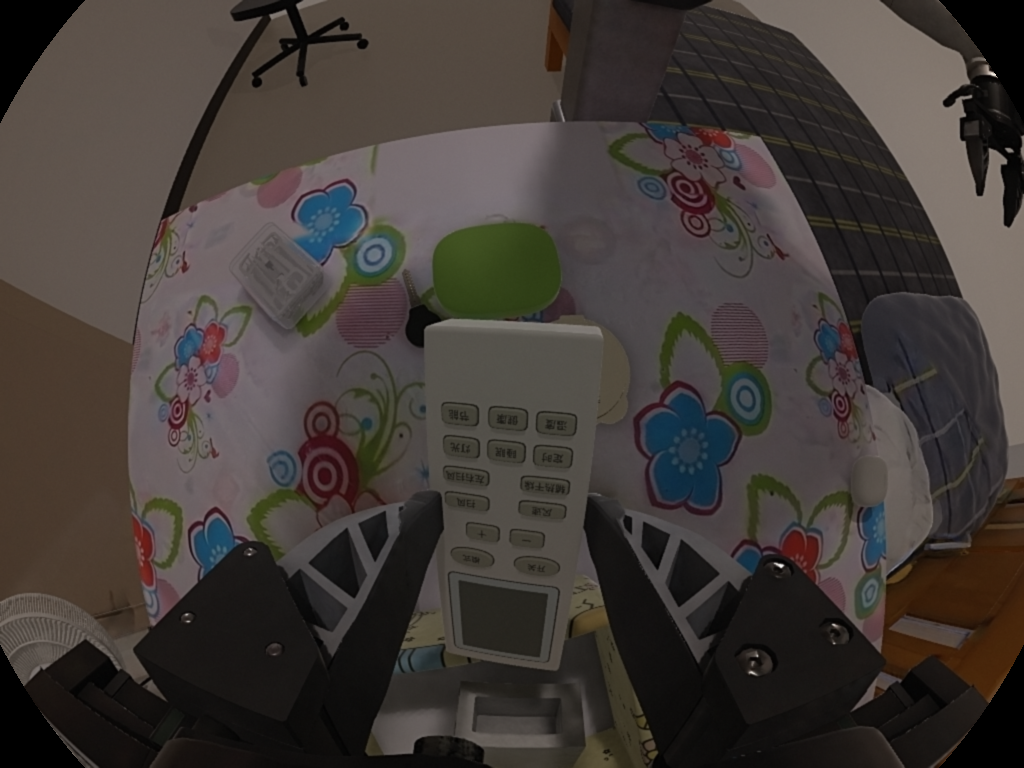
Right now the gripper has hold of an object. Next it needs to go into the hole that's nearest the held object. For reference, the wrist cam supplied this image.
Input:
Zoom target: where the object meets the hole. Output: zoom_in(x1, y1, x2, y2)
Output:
zoom_in(230, 188, 810, 768)
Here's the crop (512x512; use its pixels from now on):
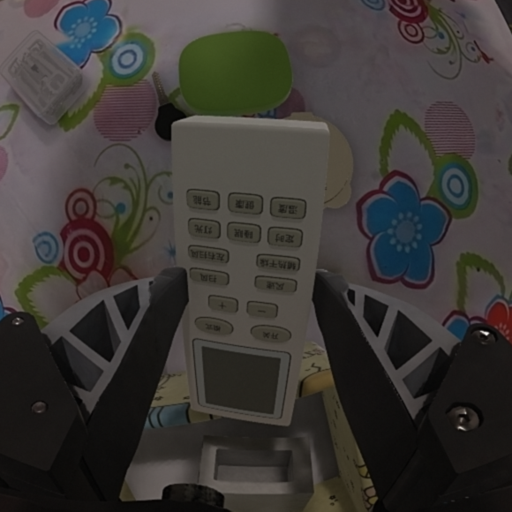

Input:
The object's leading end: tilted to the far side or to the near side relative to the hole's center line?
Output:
near side

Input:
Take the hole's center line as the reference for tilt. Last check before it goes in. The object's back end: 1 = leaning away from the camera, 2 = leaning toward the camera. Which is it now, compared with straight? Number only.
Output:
1

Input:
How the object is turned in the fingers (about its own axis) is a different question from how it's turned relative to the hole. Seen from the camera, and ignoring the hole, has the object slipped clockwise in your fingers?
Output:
Yes

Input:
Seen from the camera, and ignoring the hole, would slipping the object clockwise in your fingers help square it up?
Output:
No

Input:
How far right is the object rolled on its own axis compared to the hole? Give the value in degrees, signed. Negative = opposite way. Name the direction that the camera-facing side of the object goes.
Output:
-9

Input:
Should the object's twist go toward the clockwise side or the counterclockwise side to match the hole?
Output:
counterclockwise

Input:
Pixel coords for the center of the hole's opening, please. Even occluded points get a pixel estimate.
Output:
[254, 466]

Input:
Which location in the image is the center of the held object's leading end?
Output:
[243, 404]

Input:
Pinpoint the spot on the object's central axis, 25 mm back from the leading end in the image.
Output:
[244, 369]

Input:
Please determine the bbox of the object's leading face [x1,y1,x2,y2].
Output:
[190, 381, 293, 427]

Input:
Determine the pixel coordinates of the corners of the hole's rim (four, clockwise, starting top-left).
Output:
[216, 448], [292, 450], [294, 482], [213, 480]

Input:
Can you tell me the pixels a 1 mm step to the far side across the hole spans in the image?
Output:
1.3

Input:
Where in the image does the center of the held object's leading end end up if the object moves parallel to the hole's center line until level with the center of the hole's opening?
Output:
[241, 465]

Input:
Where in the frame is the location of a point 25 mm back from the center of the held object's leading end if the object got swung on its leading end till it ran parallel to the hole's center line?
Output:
[244, 373]

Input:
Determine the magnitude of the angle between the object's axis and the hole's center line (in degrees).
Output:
6
